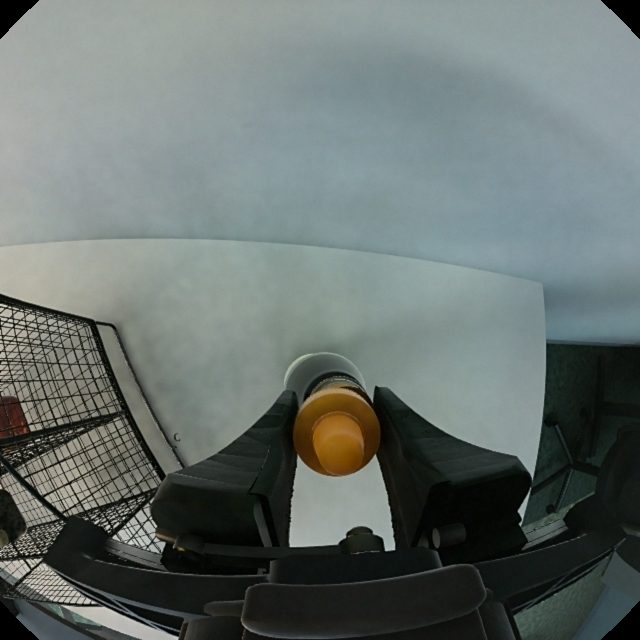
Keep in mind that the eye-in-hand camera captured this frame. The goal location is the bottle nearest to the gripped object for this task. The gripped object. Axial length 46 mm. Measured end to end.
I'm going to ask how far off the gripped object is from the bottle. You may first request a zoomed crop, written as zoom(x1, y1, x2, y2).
zoom(260, 340, 410, 490)
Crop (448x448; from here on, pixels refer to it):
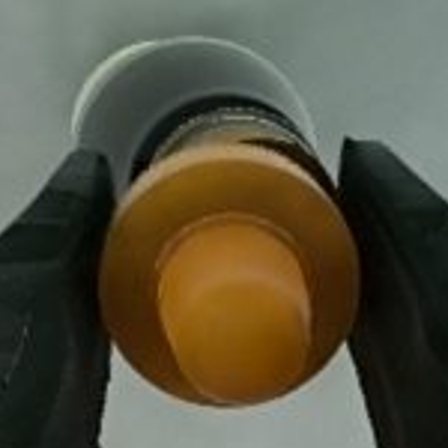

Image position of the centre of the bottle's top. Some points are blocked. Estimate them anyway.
[259, 221]

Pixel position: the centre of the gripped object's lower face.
[224, 258]

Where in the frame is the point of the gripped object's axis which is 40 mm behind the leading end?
[244, 340]

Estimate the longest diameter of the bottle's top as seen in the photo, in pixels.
170 px

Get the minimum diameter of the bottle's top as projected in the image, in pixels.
158 px

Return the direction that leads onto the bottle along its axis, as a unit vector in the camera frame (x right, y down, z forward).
[-0.12, 0.11, 0.99]

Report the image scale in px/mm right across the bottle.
6.6

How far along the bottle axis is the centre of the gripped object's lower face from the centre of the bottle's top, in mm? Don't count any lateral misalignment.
12.7 mm

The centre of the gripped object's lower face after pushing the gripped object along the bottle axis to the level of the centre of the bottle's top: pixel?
[209, 237]

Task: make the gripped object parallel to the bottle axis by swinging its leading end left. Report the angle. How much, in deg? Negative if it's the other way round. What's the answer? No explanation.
7

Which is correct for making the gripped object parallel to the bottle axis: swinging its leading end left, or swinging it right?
left

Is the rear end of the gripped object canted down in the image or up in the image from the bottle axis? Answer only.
up

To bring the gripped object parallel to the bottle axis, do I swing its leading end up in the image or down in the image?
up

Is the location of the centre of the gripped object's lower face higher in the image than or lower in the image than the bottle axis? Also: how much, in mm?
lower, 2.2 mm

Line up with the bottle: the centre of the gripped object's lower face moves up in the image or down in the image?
up
